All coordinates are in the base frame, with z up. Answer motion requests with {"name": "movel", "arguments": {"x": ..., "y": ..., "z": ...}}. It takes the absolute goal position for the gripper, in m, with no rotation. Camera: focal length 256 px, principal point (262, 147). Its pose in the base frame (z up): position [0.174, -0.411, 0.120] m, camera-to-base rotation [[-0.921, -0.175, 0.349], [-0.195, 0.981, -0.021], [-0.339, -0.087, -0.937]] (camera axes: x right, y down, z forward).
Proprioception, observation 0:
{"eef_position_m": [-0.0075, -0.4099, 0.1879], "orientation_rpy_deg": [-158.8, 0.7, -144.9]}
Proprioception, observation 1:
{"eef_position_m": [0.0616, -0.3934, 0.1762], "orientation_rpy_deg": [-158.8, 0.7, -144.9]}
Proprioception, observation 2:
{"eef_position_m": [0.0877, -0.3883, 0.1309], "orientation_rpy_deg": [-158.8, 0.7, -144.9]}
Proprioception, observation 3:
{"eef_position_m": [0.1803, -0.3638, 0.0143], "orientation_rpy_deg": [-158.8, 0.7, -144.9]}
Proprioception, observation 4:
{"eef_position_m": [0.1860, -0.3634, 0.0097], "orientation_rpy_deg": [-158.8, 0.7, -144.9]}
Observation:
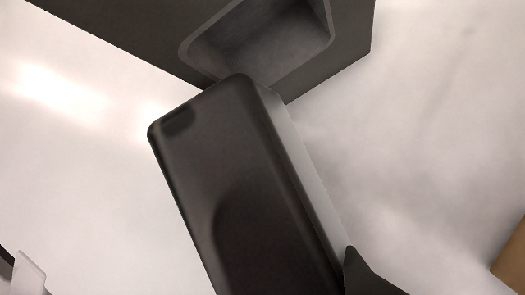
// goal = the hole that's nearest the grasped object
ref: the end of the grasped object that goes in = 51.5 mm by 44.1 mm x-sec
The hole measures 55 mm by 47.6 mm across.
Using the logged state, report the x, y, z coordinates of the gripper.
[0.1860, -0.3634, 0.0097]
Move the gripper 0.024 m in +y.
{"name": "movel", "arguments": {"x": 0.1860, "y": -0.3394, "z": 0.0097}}
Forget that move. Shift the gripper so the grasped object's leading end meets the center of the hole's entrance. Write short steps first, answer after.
Now at [0.1860, -0.3634, 0.0097]
Move by [-0.0185, -0.0254, 0.0015]
x: 0.1860 - 0.0185 = 0.1675
y: -0.3634 - 0.0254 = -0.3888
z: 0.0097 + 0.0015 = 0.0112
So: {"name": "movel", "arguments": {"x": 0.1675, "y": -0.3888, "z": 0.0112}}
